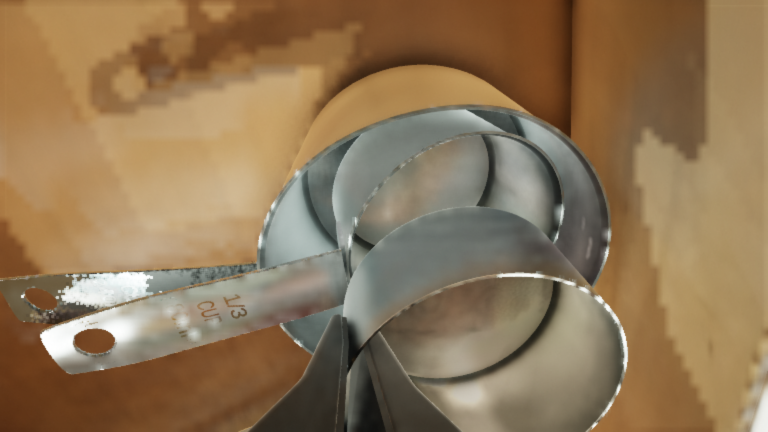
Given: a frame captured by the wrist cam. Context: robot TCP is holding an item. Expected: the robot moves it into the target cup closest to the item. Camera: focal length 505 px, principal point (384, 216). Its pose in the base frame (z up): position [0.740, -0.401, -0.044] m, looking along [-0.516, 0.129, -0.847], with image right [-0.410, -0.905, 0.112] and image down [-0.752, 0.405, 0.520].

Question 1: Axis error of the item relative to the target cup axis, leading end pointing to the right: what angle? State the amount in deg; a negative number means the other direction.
-1.3
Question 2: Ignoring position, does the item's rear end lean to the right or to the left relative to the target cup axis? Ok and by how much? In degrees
1.3° right
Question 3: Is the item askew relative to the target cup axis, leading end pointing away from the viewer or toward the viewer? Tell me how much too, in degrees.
4.5° away
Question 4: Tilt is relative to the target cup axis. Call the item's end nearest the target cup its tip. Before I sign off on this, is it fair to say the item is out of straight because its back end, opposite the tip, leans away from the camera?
No
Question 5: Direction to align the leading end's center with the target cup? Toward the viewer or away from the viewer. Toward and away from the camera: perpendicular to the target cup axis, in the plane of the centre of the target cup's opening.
Toward
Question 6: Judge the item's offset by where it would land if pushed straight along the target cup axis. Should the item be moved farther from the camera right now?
No
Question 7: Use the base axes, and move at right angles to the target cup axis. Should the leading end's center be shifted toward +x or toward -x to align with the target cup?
+x
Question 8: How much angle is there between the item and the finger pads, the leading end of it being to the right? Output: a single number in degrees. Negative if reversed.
-2.8
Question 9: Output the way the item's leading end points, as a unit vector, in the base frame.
[-0.07, 0.03, -1.00]
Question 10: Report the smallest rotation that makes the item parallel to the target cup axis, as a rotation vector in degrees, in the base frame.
[-2, -4, 0]
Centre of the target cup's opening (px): (438, 264)
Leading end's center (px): (453, 301)
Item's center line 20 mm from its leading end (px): (475, 358)
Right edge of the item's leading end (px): (557, 266)
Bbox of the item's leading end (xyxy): [346, 206, 558, 381]
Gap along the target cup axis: 5.9 mm
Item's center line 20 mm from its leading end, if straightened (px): (475, 364)
